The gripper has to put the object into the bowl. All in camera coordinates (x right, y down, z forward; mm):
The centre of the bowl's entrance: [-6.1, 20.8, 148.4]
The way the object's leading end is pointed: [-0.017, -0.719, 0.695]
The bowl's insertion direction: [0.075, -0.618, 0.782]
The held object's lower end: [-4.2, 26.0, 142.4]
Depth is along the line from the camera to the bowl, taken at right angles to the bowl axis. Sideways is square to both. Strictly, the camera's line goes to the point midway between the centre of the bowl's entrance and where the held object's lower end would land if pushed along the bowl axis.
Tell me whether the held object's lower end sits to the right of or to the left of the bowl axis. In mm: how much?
2.5 mm right
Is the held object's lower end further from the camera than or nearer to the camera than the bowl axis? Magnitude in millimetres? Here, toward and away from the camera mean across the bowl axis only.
0.1 mm further
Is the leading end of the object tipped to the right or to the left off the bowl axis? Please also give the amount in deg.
6° left
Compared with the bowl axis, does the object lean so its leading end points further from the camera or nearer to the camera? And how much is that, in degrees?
7° nearer
